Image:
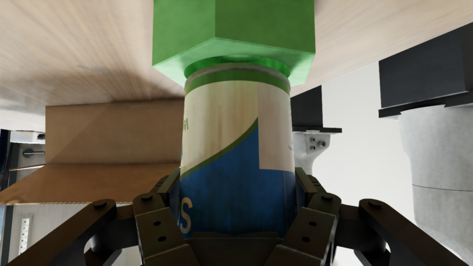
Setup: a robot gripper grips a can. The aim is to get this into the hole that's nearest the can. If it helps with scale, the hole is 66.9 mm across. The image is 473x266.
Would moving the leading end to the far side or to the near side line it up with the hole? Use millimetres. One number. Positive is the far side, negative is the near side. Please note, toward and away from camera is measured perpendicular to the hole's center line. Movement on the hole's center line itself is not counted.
0.0
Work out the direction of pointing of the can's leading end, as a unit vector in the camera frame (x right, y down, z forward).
[0.00, -0.97, 0.25]
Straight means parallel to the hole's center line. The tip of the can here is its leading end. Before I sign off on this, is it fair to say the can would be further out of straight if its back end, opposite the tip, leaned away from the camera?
No
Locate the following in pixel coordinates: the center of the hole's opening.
[237, 76]
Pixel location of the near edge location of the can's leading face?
[237, 62]
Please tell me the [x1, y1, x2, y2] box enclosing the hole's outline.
[184, 55, 290, 90]
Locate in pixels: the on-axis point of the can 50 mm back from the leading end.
[237, 169]
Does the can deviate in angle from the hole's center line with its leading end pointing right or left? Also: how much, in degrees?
0°
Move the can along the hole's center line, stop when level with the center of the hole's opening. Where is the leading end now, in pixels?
[237, 76]
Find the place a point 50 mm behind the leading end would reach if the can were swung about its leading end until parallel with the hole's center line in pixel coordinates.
[237, 169]
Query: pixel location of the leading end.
[237, 90]
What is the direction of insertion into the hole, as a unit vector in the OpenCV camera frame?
[0.00, -1.00, 0.08]
